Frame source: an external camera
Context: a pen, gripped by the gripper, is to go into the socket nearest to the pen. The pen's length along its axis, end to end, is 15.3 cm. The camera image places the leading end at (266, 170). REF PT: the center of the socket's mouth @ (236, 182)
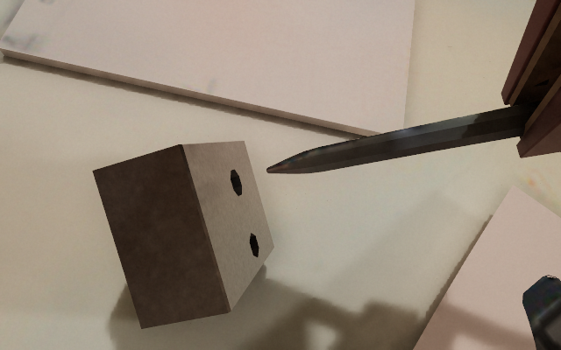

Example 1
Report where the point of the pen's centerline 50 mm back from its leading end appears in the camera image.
(440, 133)

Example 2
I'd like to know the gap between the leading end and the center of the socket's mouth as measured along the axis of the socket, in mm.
11 mm

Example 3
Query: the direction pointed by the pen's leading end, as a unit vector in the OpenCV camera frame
[-0.90, 0.19, 0.39]

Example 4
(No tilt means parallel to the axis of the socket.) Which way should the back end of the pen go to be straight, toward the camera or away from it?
Away from the camera, by 10.4°.

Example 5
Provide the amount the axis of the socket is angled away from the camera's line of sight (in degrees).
70.6°

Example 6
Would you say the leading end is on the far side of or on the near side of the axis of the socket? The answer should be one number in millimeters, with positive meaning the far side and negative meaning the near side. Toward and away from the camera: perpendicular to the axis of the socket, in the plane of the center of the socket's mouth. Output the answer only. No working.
-3

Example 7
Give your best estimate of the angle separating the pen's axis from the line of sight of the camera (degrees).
65.3°

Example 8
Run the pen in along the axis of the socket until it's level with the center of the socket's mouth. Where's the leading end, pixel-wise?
(232, 180)

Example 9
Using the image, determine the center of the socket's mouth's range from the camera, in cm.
11.8 cm

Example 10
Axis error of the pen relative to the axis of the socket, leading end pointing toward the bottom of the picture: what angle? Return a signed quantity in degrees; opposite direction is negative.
-2.8

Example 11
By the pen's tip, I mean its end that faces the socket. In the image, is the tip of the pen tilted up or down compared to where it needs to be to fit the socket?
up

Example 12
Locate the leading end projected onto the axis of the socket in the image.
(269, 173)
